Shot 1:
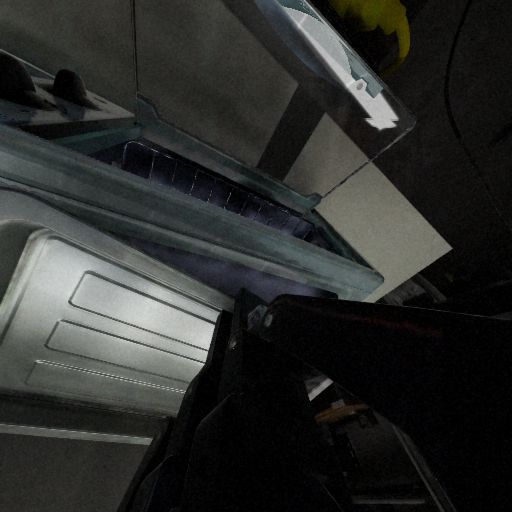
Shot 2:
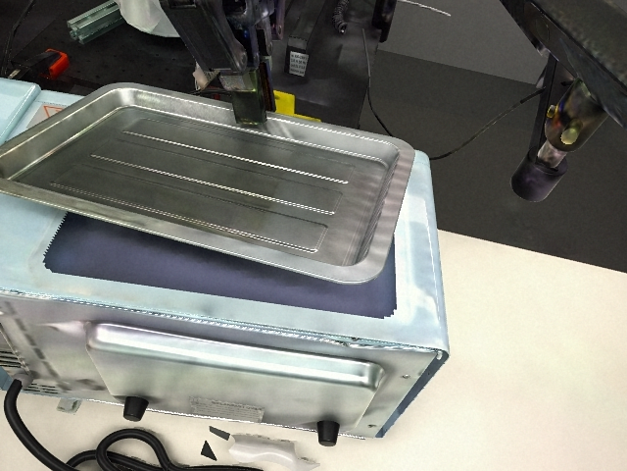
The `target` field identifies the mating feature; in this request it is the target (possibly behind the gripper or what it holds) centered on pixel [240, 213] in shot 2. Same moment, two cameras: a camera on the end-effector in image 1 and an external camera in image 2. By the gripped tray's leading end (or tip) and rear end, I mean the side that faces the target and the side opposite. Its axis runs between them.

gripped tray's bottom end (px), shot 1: x=184, y=366
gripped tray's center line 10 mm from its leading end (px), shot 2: x=212, y=160
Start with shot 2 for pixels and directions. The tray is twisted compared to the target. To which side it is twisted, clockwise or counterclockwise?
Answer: Clockwise
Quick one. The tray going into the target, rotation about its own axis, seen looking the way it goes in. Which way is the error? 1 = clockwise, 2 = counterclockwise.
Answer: 1
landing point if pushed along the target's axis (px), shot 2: x=214, y=215
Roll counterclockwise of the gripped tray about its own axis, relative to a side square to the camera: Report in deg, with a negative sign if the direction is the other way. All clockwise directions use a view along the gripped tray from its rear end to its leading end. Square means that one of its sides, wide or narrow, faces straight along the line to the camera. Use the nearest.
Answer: -27
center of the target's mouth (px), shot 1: x=211, y=318
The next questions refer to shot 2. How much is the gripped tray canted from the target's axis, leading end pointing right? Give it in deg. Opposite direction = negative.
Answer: +2
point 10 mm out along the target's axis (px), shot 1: x=210, y=328
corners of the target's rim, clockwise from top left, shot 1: x=42, y=208, x=344, y=294, x=272, y=357, x=63, y=344
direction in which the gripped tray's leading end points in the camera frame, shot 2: [-0.08, 0.78, 0.62]
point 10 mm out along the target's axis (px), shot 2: x=240, y=203
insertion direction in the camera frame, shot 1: [-0.15, -0.63, 0.77]
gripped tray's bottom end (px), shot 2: x=213, y=174
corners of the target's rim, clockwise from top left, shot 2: x=114, y=123, x=392, y=168, x=396, y=323, x=36, y=272
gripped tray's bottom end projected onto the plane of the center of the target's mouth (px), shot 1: x=190, y=318
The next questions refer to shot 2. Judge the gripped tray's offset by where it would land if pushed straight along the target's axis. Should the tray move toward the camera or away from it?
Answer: away
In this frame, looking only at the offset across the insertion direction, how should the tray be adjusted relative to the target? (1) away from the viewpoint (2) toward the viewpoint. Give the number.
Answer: 1
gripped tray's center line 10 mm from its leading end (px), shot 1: x=181, y=381
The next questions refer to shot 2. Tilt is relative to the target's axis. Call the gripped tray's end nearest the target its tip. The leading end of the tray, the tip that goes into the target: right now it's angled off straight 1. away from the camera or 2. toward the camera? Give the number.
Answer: 2
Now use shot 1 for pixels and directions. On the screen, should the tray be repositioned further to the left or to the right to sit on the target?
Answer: It should be repositioned further to the right.
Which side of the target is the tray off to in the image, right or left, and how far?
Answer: Left, 17.5 mm
